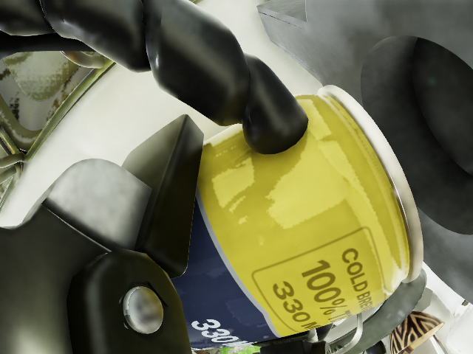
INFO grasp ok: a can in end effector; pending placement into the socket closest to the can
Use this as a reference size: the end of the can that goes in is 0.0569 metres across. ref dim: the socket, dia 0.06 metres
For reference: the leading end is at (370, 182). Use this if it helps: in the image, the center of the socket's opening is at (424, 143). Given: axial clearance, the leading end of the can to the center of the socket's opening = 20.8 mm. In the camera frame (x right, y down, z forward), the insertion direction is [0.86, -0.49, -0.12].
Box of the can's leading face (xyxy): [324, 83, 424, 278]
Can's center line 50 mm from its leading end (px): (207, 252)
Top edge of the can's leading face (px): (324, 97)
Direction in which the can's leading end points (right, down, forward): [0.86, -0.42, -0.28]
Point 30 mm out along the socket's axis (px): (341, 198)
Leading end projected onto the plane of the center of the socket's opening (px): (423, 145)
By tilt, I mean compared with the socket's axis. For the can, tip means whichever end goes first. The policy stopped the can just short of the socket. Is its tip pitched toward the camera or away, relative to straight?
Its tip is pitched toward the camera.
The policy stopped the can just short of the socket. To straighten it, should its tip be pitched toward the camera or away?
Its tip should be pitched away from the camera.
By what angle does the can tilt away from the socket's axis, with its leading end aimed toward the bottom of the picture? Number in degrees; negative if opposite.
6
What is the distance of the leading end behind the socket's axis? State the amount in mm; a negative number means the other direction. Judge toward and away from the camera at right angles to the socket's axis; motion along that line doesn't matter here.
1.0
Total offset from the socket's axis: 1.1 mm
